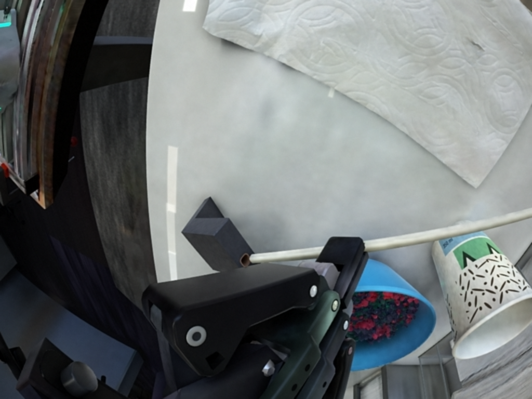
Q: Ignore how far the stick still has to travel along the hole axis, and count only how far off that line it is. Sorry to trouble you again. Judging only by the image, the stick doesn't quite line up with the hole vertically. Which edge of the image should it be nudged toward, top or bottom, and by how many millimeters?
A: Bottom, 1.9 mm
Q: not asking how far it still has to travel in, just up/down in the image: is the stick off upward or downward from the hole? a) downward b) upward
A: b
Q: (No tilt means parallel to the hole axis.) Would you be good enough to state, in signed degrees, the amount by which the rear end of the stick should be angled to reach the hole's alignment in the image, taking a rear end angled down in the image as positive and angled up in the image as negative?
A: +10.2°
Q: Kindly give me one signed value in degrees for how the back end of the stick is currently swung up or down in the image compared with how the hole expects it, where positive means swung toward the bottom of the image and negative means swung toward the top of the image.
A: -10.2°
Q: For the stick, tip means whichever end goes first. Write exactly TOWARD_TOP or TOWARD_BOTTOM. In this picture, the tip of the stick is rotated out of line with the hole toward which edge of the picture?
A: TOWARD_BOTTOM
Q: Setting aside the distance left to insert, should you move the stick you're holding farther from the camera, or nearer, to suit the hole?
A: Nearer
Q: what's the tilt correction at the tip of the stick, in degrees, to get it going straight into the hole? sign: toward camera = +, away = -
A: -6.3°
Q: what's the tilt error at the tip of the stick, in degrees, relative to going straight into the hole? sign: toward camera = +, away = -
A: +6.3°
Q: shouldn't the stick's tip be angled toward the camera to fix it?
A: no
